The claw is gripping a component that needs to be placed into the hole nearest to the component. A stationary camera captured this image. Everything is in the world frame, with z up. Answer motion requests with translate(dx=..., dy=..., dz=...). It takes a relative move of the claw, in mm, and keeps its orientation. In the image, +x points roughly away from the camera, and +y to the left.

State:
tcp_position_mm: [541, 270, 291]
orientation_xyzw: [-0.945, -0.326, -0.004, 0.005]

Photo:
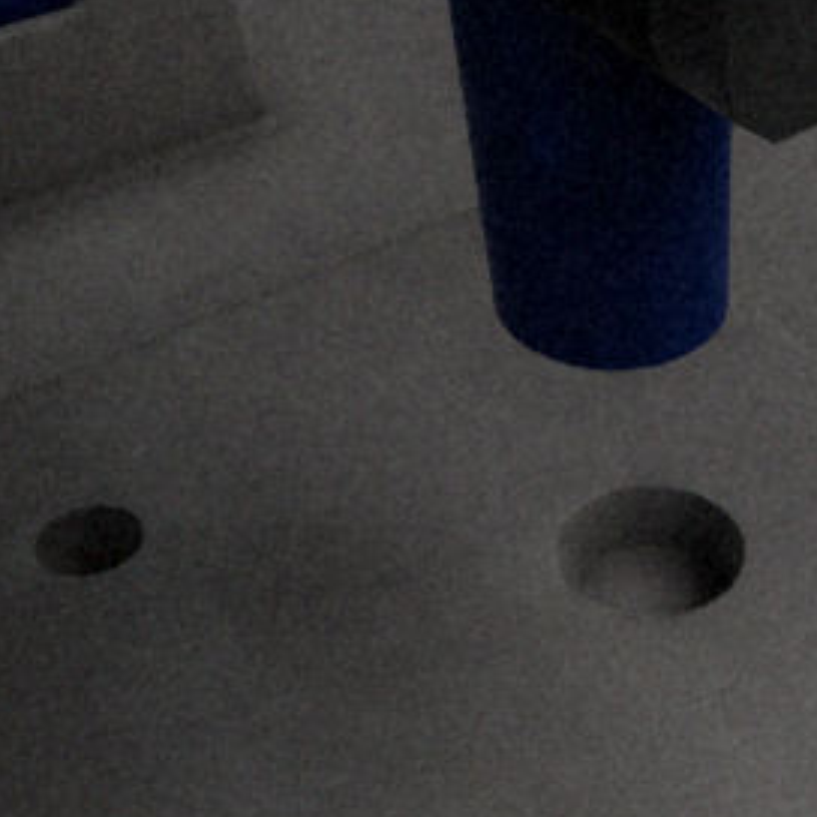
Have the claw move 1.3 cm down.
translate(dx=0, dy=0, dz=-13)
